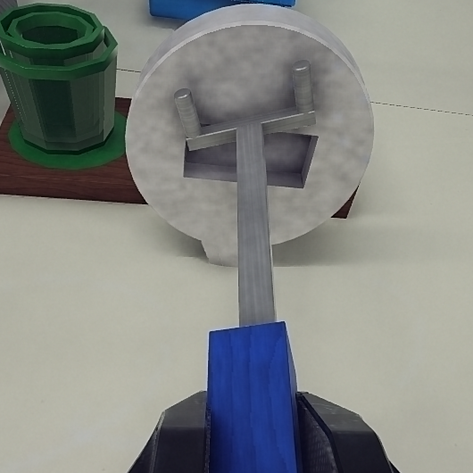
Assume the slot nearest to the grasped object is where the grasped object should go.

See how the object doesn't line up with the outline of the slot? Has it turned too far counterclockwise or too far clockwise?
counterclockwise
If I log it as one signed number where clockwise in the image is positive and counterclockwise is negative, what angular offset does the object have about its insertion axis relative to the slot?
-20°
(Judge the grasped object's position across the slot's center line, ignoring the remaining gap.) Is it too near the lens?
Yes
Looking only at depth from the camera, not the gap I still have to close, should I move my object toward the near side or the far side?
Toward the far side.
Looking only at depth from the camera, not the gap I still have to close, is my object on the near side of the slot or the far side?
It's on the near side.
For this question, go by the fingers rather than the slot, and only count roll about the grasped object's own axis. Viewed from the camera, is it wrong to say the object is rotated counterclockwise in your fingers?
No
